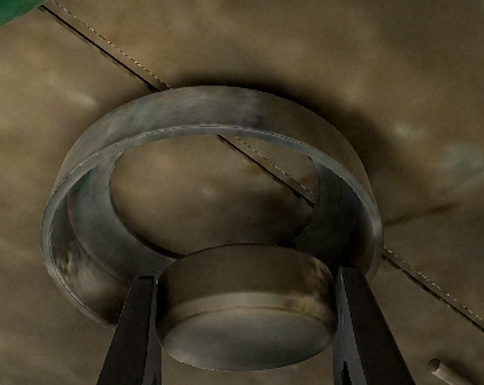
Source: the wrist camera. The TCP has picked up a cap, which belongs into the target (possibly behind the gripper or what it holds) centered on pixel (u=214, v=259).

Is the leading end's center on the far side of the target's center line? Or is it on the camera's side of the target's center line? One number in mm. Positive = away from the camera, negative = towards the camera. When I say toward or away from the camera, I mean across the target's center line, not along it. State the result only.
+1
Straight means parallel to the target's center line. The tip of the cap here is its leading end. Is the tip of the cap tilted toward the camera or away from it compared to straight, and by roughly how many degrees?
Toward the camera, 12°
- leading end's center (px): (245, 284)
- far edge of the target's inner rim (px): (216, 348)
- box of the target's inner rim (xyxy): [51, 136, 373, 348]
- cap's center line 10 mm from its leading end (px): (247, 337)
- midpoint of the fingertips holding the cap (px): (245, 282)
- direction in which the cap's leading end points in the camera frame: [-0.04, -0.83, 0.55]
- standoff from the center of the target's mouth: 6 mm
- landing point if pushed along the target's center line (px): (244, 261)
